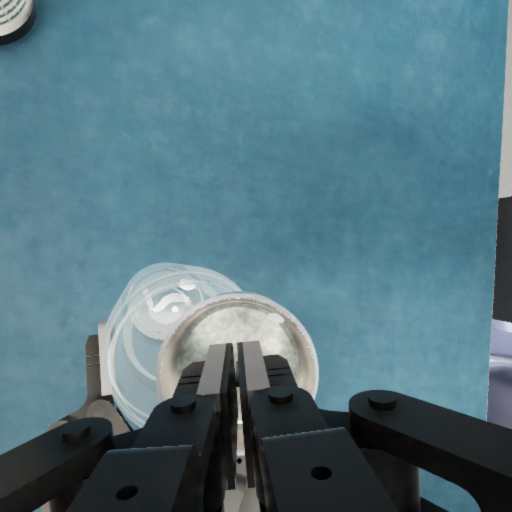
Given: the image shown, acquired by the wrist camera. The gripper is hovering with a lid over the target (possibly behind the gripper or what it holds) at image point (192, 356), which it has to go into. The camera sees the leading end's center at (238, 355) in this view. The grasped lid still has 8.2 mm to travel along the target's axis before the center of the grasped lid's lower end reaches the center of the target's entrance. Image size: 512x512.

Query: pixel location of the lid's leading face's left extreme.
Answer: (173, 356)

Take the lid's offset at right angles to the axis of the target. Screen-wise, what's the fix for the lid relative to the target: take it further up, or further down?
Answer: Take it further down on the screen.

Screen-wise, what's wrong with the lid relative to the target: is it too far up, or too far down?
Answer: It's too far up on the screen.

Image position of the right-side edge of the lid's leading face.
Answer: (303, 355)

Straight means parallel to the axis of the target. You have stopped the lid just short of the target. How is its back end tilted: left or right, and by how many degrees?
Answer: Left, 14°

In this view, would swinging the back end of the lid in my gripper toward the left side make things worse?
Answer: Yes

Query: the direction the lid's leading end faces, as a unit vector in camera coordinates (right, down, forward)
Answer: [-0.03, -0.02, 1.00]

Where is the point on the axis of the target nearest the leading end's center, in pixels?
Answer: (195, 362)

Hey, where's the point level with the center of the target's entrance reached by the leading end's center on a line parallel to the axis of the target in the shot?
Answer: (233, 350)

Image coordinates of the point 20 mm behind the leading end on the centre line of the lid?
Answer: (237, 373)

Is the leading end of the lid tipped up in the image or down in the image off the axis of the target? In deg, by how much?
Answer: 1 degree up

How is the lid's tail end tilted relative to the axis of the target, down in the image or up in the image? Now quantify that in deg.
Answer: 1 degree down

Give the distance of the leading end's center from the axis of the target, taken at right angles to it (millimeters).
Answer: 15.8
